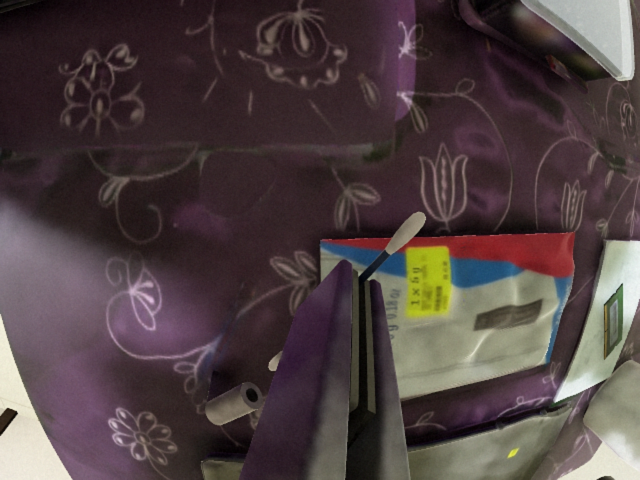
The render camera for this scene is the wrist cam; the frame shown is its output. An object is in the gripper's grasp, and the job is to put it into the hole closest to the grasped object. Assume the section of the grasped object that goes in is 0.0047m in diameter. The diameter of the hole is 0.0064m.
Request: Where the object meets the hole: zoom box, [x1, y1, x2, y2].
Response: [210, 320, 310, 420]
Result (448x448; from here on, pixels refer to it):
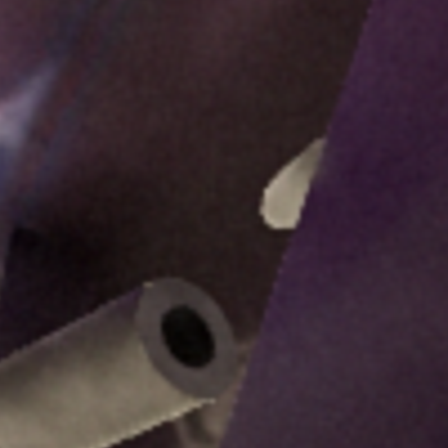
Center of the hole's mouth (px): (188, 337)
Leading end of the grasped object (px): (271, 217)
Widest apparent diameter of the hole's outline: 69 px
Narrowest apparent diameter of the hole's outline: 46 px
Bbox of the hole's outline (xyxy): [161, 305, 214, 369]
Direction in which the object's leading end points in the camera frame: [-0.58, 0.70, 0.41]
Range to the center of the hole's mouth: 13.8 cm
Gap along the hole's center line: 14.8 mm
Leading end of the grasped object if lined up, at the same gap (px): (301, 279)
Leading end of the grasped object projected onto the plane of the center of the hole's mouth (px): (161, 279)
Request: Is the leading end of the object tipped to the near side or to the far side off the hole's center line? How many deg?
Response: Unclear from this view: somewhere between 6° to the near side and 23° to the far side. A closer look or another angle would help.
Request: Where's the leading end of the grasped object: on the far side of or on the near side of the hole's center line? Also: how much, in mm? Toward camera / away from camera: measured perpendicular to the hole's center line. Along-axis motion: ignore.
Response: Far side, 0.8 mm
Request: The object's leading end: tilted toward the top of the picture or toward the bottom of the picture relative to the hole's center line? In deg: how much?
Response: Unclear from this view: somewhere between 14° up and 14° down. I'd look again from closer, or from another side.
